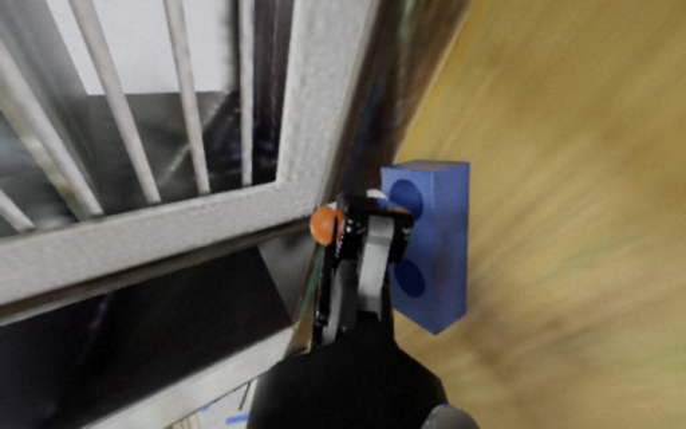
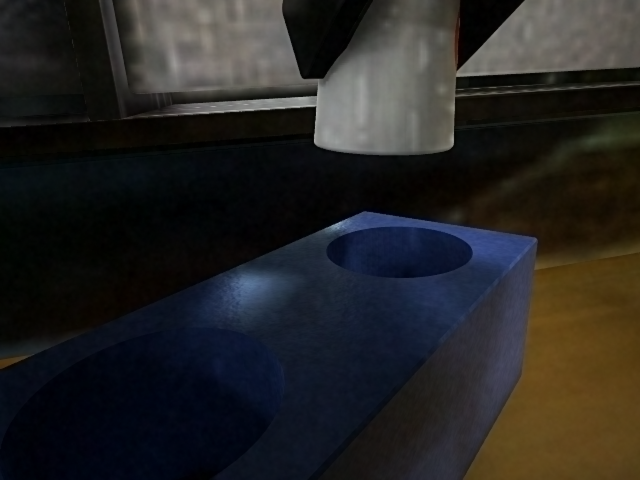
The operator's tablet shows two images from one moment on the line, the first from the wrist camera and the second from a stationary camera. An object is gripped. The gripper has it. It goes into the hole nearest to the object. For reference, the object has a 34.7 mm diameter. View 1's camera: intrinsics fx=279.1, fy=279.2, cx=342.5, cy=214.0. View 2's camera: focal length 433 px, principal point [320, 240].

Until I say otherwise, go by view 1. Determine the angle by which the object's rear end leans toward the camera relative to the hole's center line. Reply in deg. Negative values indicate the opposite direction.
3.3

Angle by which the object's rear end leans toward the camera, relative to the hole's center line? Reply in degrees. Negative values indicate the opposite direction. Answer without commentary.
3.3

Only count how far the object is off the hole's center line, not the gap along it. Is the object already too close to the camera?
No

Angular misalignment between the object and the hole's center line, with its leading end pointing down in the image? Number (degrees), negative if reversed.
0.3

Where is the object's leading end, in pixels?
[377, 210]

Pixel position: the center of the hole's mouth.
[405, 201]

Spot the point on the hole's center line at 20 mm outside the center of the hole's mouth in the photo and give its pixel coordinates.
[387, 207]

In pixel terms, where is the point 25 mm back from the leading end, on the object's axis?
[353, 218]

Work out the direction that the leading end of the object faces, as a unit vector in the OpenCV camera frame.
[0.80, -0.24, 0.55]

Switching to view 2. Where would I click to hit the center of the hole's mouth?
[397, 248]

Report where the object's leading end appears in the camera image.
[382, 145]

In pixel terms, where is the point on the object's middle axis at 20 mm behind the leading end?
[386, 60]

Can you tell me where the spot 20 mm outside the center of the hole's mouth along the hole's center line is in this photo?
[397, 175]

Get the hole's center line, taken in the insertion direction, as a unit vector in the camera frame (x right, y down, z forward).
[0.05, 0.94, 0.33]

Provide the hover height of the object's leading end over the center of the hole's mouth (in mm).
27.7

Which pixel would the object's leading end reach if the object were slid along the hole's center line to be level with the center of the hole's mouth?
[382, 247]

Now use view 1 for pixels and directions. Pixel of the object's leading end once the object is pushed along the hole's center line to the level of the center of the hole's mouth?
[402, 202]
